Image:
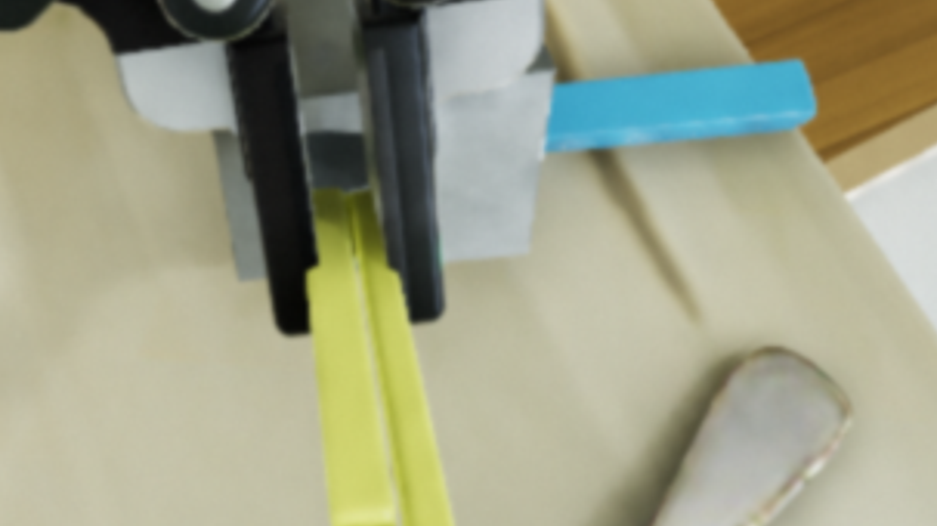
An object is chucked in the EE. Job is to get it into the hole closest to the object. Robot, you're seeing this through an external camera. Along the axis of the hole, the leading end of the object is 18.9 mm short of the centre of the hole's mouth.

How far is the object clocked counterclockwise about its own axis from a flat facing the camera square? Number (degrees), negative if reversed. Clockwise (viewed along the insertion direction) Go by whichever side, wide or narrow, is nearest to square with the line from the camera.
-3

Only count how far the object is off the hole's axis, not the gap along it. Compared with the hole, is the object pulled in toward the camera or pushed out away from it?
Pulled in
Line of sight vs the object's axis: 36°
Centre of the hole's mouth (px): (331, 163)

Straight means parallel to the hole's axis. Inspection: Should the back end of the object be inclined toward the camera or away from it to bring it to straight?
The back end should be inclined 8° away from the camera.
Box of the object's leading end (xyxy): [300, 181, 381, 255]
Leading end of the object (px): (341, 217)
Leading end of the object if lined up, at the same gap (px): (344, 252)
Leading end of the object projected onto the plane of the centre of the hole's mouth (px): (328, 128)
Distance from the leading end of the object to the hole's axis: 7.0 mm
